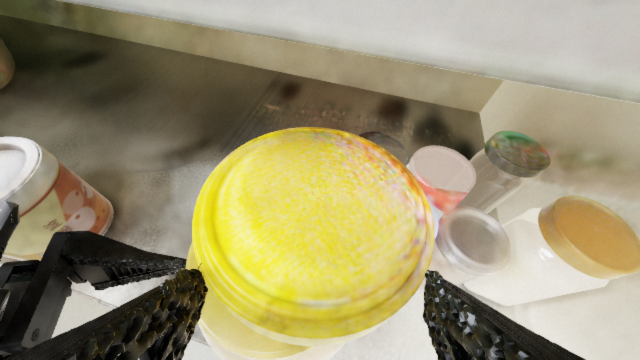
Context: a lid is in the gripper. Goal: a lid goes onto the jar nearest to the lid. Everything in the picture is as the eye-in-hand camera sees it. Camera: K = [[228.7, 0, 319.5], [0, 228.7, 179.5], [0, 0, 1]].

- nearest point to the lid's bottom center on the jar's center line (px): (269, 233)
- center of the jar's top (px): (275, 247)
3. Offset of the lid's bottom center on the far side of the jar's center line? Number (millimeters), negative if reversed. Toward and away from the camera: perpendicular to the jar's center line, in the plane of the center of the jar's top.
4.8
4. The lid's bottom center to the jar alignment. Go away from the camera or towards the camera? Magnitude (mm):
4.8 mm towards
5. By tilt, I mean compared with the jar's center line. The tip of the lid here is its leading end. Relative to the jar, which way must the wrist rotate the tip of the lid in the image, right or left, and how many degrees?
Right, 2.7 degrees
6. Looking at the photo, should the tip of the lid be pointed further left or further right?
It should be pointed further right.
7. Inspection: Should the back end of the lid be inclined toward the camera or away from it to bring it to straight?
The back end should be inclined 4.0° toward the camera.
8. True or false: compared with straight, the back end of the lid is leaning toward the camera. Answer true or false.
false
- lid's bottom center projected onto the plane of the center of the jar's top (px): (314, 232)
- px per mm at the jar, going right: 1.7
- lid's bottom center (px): (315, 217)
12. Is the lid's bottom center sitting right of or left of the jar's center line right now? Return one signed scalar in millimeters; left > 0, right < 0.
-25.6
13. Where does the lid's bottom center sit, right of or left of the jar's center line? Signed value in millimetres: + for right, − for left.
25.6
